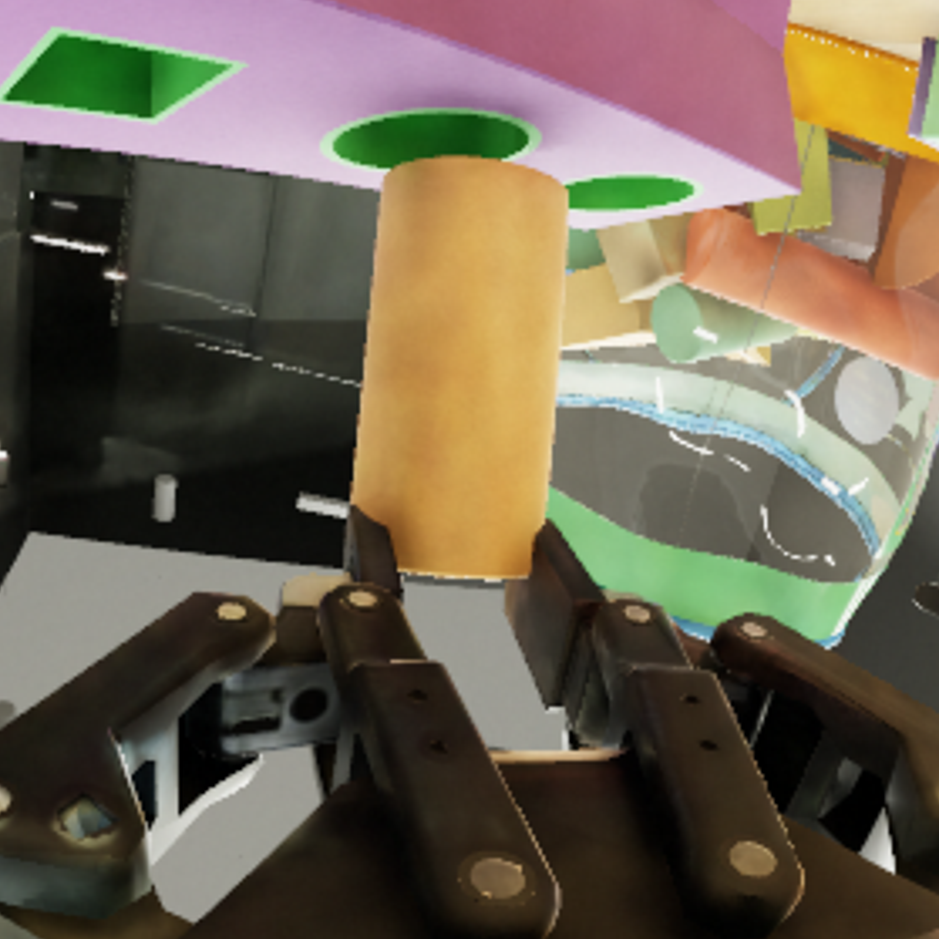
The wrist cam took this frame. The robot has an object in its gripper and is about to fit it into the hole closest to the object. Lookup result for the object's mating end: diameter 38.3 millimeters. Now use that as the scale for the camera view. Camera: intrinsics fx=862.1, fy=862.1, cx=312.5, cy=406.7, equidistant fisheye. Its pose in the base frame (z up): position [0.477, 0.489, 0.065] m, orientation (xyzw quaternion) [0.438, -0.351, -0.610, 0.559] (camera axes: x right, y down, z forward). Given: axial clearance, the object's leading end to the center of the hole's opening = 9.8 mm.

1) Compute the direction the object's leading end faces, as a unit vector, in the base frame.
[-0.40, 0.03, -0.91]

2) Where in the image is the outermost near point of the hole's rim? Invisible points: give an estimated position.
(426, 112)

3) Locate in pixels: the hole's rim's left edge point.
(332, 151)

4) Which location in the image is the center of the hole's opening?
(431, 144)

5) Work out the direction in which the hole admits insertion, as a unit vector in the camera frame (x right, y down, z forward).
[-0.03, -1.00, 0.00]

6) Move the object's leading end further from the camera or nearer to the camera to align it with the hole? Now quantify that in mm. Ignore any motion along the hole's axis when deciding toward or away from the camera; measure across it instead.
Can't tell exactly from this view: probably between 0 mm and 11 mm further. A closer look or another angle would help.

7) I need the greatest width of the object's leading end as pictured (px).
187

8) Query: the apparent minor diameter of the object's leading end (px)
56

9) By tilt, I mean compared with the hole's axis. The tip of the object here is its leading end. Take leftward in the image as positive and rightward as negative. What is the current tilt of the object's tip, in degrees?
-7°

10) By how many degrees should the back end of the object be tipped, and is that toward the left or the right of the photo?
7°, toward the right.

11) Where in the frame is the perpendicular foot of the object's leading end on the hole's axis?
(433, 190)

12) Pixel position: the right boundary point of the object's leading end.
(569, 193)

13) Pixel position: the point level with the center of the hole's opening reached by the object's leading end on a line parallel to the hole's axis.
(472, 140)

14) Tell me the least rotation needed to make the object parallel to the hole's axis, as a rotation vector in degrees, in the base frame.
[7, -2, -3]

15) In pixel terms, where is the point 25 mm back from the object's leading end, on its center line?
(467, 307)

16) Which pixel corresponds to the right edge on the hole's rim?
(529, 140)

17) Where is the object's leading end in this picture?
(475, 186)

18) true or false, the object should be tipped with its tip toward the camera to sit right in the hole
true

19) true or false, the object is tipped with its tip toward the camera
false

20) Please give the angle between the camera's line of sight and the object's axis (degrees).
73

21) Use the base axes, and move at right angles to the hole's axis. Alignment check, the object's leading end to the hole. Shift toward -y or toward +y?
+y

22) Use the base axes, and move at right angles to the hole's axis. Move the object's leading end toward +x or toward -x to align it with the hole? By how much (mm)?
Hard to tell from this view: probably between 6 mm -x and 4 mm +x. I'd look again from closer, or from another side.

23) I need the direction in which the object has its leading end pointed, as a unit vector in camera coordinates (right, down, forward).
[0.09, -1.00, 0.03]
